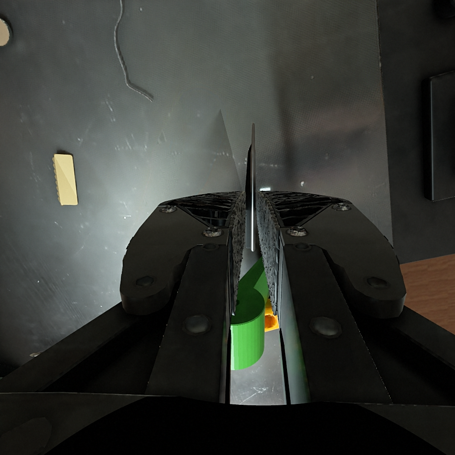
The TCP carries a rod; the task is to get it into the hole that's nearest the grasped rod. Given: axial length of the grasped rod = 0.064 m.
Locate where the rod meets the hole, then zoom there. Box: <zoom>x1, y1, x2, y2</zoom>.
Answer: <zoom>140, 210, 290, 360</zoom>
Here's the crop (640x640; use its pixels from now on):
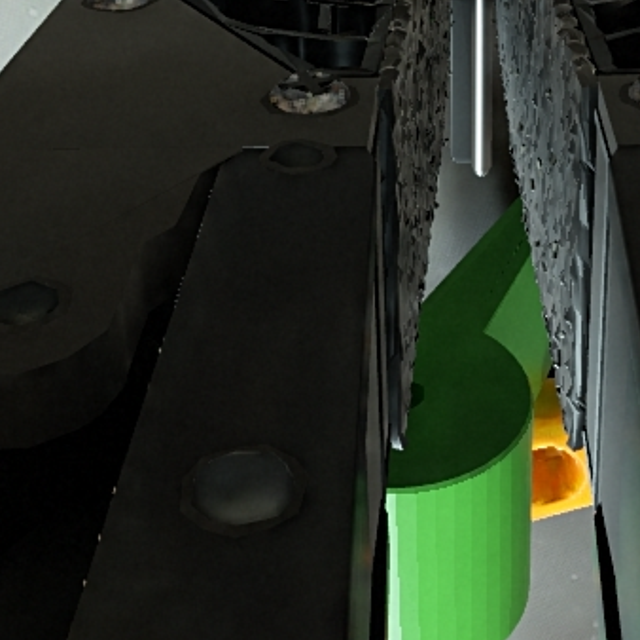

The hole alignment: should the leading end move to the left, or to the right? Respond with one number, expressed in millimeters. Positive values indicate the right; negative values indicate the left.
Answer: -10

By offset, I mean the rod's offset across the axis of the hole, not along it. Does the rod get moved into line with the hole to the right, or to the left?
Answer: left

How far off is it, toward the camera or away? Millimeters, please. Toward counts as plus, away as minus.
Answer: -7 mm

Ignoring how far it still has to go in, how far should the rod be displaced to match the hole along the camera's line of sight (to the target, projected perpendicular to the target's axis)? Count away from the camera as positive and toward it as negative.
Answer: -7 mm

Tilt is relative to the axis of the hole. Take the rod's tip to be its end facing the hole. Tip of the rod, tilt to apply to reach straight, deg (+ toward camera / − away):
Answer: 2°

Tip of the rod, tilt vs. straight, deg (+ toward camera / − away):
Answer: -2°

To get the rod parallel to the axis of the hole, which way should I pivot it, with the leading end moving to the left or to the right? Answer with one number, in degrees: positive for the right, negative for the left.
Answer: 0
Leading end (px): (470, 171)
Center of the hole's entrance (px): (394, 391)
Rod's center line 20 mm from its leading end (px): (471, 23)
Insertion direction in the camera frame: [0.04, 0.91, 0.40]
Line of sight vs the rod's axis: 60°
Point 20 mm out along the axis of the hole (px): (389, 259)
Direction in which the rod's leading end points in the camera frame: [0.03, 0.90, 0.44]
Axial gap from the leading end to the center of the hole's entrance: 28 mm
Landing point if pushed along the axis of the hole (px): (471, 356)
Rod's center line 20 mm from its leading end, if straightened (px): (470, 21)
